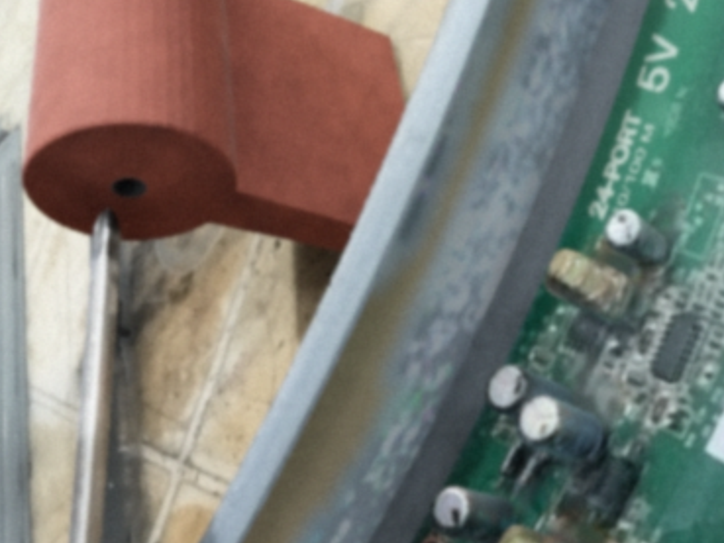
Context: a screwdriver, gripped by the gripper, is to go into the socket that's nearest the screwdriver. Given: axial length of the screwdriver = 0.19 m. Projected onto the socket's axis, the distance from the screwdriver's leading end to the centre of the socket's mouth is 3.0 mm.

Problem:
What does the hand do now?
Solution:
Tilt the screwdriver's back end 4 degrees toward the viewer, pivoting on its leading end. Move the screwdriver 3.7 mm to the right and 3.1 mm toward the viewer. Then slide it straight in.
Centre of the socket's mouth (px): [129, 187]
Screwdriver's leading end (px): [108, 209]
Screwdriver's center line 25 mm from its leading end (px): [100, 333]
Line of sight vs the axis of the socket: 57 degrees
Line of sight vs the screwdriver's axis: 62 degrees
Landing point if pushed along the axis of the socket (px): [109, 196]
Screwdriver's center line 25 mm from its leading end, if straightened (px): [103, 330]
